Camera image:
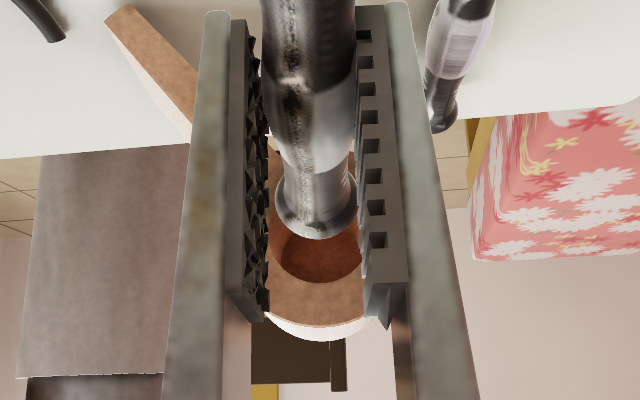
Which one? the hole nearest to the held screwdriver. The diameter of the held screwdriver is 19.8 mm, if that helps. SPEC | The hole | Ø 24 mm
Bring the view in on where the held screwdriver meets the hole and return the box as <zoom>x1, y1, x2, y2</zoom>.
<zoom>130, 10, 520, 400</zoom>
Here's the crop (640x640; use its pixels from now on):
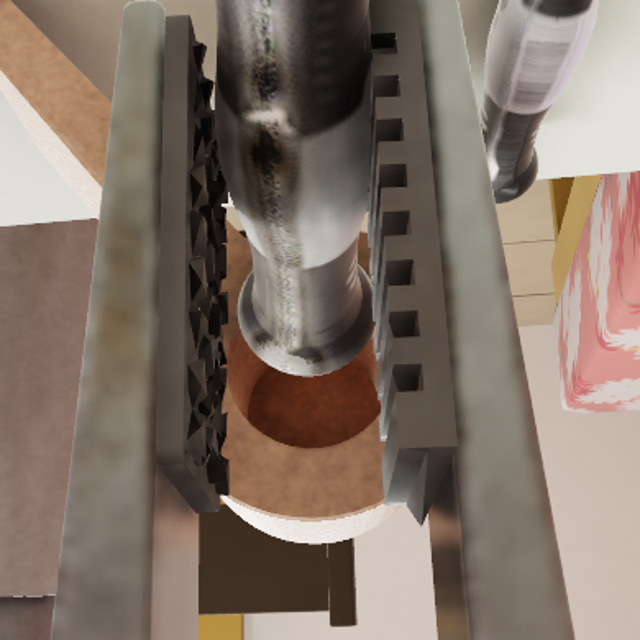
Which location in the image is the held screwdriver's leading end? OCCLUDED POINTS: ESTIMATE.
(308, 315)
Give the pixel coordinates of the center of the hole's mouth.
(310, 364)
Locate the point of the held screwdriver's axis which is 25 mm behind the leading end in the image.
(303, 240)
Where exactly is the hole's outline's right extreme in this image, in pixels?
(395, 358)
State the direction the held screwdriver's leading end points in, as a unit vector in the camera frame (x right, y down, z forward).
[0.02, 0.36, 0.93]
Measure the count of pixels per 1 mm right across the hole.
7.0
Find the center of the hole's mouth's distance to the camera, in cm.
13.7 cm
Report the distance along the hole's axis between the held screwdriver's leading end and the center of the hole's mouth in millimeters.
Unclear when looking along the axis: about 0 to 3 mm. A side view would settle it.
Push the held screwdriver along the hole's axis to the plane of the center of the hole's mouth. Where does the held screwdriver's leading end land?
(308, 316)
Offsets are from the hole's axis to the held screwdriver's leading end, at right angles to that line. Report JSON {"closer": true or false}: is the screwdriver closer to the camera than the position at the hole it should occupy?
{"closer": false}
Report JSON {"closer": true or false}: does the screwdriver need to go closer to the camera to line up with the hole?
{"closer": true}
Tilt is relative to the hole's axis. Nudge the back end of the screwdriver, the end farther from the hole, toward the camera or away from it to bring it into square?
Toward the camera
